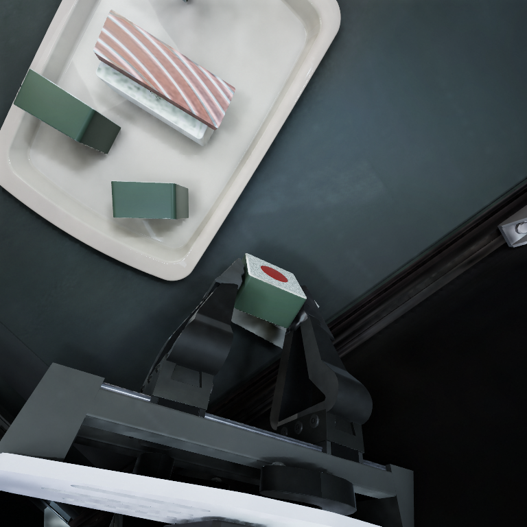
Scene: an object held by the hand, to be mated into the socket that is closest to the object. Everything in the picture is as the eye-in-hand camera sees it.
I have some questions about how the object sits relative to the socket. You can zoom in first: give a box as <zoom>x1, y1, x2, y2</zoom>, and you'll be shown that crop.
<zoom>160, 180, 370, 390</zoom>
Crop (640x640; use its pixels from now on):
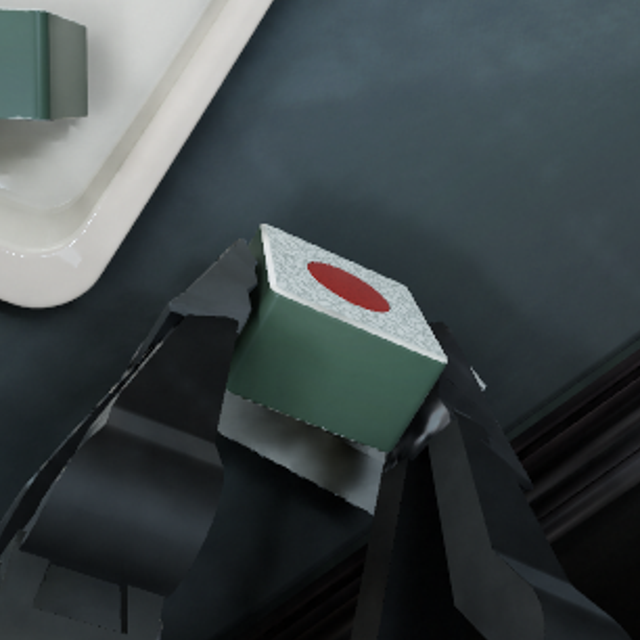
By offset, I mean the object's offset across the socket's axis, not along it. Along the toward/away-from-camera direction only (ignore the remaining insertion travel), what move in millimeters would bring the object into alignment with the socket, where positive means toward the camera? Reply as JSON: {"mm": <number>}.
{"mm": -25.3}
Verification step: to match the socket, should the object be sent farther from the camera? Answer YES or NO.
YES
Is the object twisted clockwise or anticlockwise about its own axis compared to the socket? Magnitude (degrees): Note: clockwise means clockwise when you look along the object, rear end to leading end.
4° anticlockwise
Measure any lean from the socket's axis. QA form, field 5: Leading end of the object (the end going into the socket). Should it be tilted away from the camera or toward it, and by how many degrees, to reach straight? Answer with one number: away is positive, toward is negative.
13°
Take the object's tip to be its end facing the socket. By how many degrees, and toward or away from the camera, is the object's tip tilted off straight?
13 degrees, toward the camera.
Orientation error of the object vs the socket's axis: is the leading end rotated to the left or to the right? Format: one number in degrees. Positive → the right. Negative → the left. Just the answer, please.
-1
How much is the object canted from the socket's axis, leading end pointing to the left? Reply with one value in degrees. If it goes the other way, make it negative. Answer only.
+1
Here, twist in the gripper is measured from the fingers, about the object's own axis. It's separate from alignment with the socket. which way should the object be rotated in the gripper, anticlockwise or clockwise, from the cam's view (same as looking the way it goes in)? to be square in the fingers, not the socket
clockwise
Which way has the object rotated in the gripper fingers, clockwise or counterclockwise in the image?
Counterclockwise
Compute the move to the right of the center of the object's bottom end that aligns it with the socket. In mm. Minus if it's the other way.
+0.8
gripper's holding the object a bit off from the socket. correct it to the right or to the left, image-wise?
to the right
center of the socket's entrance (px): (344, 388)
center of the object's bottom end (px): (314, 291)
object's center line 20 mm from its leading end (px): (326, 333)
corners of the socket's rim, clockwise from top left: (298, 307), (439, 387), (389, 466), (248, 390)
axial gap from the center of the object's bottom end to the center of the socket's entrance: 5.7 mm
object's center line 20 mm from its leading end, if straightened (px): (320, 313)
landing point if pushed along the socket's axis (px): (312, 286)
